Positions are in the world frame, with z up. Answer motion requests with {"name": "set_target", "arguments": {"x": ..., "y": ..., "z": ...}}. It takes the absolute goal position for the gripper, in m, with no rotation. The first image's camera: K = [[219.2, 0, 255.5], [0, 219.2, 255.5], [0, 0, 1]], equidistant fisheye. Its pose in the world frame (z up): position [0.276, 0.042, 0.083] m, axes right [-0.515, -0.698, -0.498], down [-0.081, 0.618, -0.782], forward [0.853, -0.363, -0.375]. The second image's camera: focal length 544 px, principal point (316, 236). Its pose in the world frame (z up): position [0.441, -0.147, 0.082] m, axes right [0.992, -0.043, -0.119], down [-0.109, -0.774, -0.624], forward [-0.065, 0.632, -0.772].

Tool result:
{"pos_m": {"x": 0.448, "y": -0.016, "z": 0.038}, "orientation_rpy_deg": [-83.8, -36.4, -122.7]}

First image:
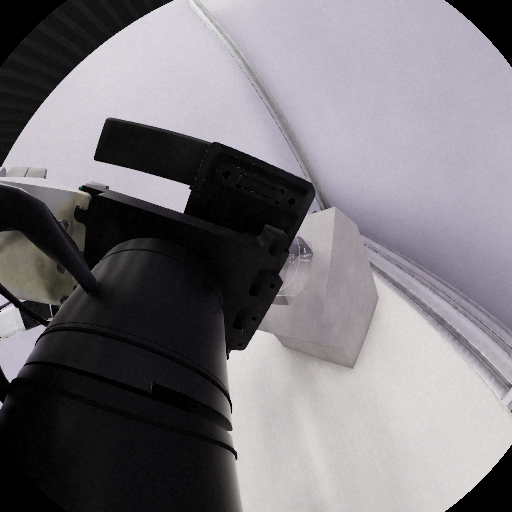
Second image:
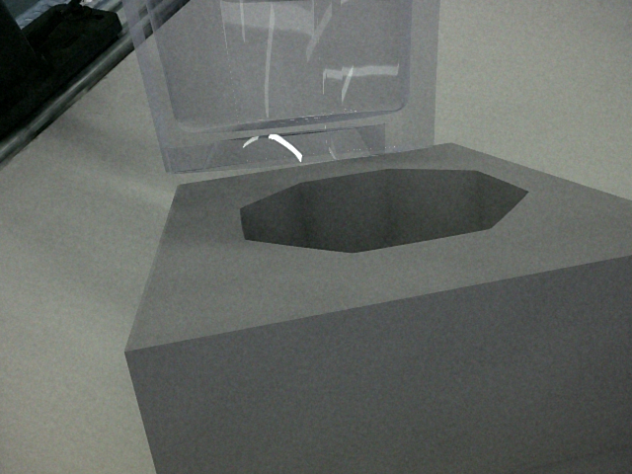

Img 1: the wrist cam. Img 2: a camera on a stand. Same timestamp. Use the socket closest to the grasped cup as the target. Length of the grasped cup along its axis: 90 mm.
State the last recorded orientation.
[-83.8, -36.4, -122.7]
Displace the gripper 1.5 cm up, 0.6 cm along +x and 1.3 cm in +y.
{"name": "set_target", "arguments": {"x": 0.454, "y": -0.003, "z": 0.053}}
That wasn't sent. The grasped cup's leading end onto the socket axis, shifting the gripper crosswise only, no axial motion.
{"name": "set_target", "arguments": {"x": 0.466, "y": -0.011, "z": 0.035}}
